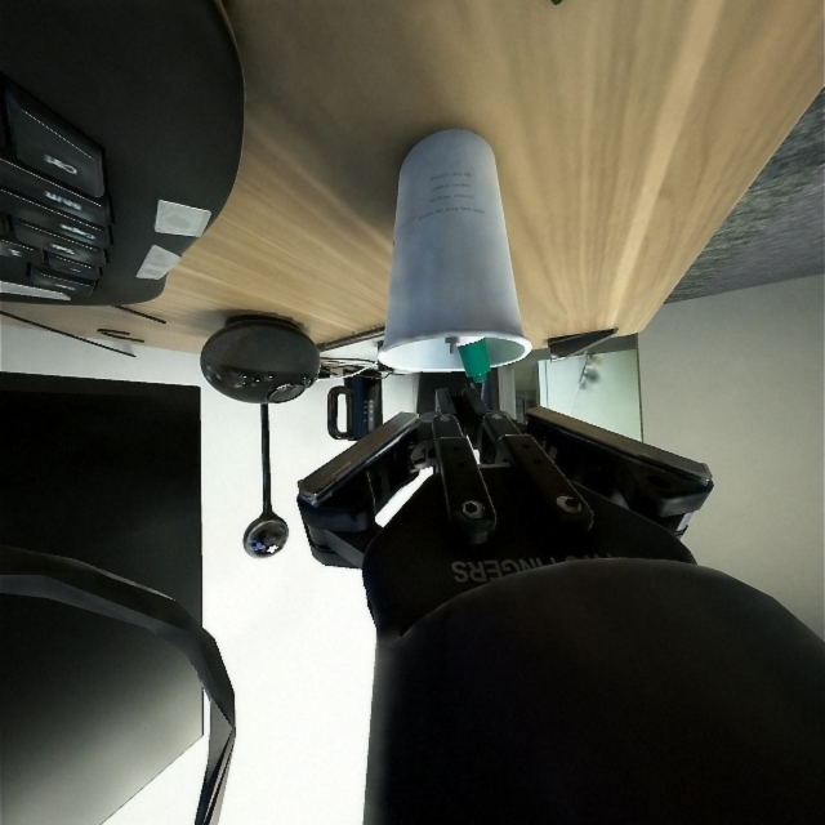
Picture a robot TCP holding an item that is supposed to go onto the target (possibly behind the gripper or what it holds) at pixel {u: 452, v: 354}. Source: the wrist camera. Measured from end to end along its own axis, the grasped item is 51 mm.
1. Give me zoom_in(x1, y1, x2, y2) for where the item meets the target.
zoom_in(380, 310, 510, 440)
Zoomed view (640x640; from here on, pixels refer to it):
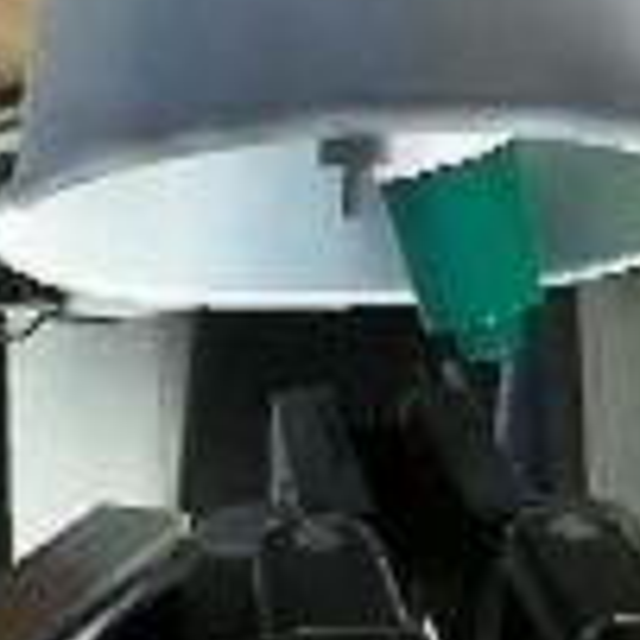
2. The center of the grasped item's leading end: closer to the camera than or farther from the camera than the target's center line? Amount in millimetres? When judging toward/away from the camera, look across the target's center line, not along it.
Hard to tell from this view: somewhere between 1.0 mm closer and 13.0 mm farther. A closer look or another angle would help.
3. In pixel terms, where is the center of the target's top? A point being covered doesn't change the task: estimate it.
(352, 220)
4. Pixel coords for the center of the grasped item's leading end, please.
(360, 432)
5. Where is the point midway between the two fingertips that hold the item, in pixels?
(361, 457)
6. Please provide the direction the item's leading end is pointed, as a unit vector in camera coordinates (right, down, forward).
[-0.03, -1.00, 0.07]
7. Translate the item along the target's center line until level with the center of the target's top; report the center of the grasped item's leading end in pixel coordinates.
(352, 226)
